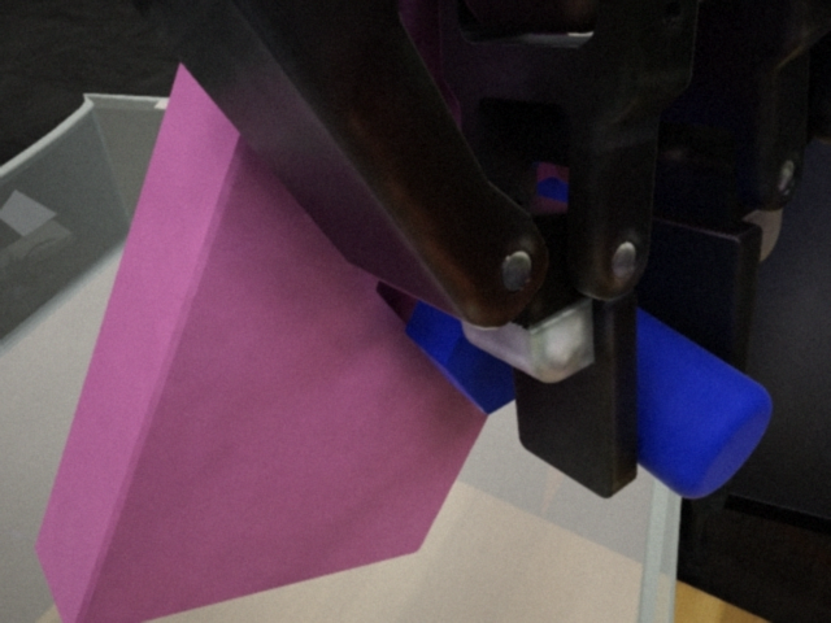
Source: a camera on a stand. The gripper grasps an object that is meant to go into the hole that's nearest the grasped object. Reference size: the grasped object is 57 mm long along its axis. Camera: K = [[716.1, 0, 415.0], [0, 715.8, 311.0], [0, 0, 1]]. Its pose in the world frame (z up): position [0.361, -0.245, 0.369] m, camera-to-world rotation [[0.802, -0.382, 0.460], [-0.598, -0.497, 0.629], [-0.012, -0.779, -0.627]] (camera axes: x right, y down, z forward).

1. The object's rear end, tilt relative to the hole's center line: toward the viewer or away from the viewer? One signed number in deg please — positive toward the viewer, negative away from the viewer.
0
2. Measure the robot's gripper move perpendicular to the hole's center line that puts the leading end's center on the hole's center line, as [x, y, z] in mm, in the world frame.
[-4.0, 0.0, 10.8]
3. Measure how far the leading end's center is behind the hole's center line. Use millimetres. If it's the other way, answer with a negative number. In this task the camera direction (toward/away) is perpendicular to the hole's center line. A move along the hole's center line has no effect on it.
10.5
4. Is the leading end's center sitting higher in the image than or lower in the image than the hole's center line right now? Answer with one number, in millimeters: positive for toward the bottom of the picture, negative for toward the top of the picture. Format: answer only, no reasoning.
4.7
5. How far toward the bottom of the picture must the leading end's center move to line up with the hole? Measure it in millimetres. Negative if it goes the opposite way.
-4.7
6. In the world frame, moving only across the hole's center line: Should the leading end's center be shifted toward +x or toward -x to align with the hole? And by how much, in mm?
4.0 mm -x
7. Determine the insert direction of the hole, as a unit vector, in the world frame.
[0.00, 1.00, 0.00]
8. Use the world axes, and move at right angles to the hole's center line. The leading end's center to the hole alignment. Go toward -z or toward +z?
+z
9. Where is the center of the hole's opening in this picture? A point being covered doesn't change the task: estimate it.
(480,243)
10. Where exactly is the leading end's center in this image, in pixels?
(498,283)
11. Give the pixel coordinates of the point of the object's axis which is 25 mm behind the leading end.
(587,347)
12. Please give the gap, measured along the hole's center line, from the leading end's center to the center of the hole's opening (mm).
1.8
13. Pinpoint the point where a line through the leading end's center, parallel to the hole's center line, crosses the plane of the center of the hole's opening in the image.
(492,279)
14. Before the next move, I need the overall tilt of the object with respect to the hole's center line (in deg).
1
